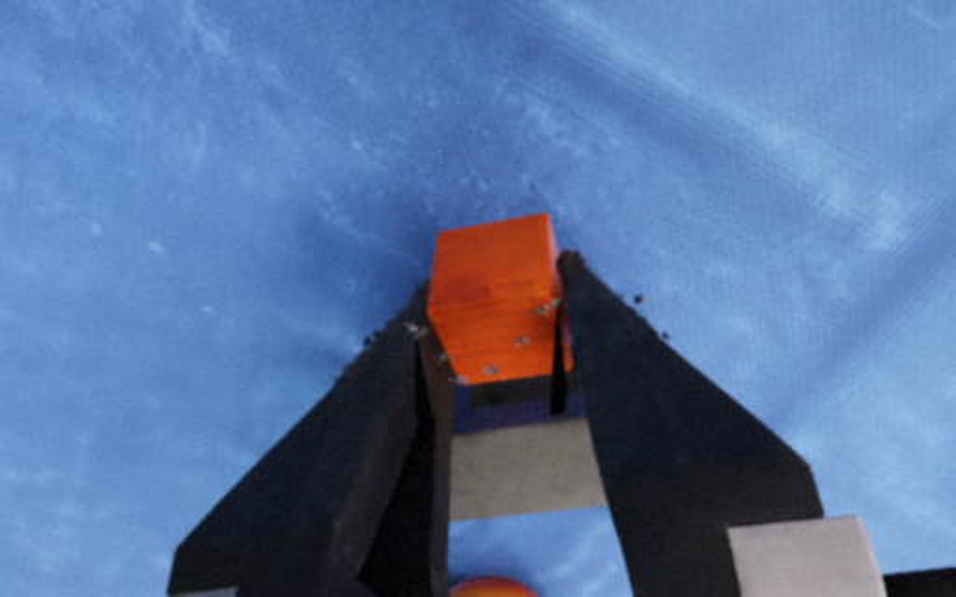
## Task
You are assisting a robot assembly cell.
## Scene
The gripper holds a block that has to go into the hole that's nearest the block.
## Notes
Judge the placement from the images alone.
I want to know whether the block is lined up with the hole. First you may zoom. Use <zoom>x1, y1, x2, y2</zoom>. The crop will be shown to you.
<zoom>360, 150, 690, 480</zoom>
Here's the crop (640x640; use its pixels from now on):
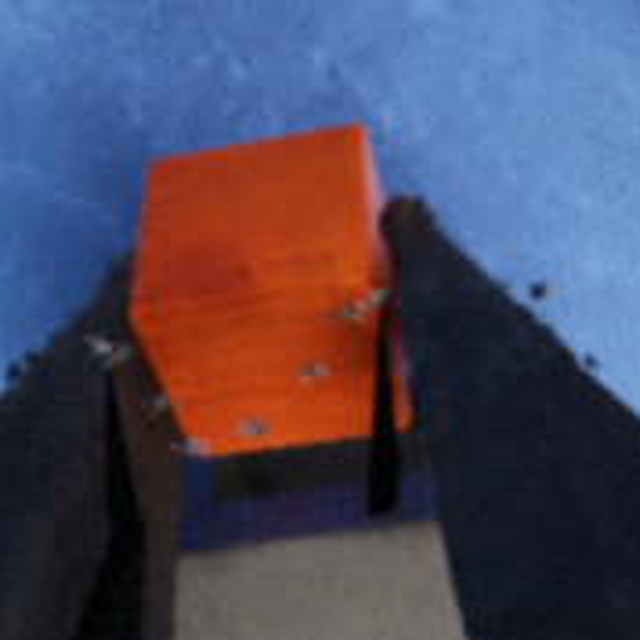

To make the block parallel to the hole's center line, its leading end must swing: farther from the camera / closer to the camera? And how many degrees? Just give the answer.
12° closer

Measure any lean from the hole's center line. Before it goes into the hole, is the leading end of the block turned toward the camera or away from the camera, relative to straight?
away

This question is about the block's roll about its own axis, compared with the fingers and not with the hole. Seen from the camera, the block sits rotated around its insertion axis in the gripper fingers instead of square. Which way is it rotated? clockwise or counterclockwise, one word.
clockwise

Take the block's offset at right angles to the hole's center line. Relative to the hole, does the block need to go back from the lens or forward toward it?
Back from the lens, 7.0 mm.

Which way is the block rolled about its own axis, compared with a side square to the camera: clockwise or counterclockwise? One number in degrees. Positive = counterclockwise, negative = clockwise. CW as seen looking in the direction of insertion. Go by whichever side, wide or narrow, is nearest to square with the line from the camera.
-15
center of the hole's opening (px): (320, 419)
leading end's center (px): (301, 363)
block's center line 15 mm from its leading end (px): (271, 276)
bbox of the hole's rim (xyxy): [208, 342, 427, 503]
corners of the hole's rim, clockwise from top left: (229, 373), (422, 342), (427, 472), (208, 503)
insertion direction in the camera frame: [0.26, 0.82, 0.51]
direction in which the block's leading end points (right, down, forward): [0.26, 0.69, 0.68]
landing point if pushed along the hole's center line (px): (327, 452)
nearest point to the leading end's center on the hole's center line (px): (295, 332)
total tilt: 13°
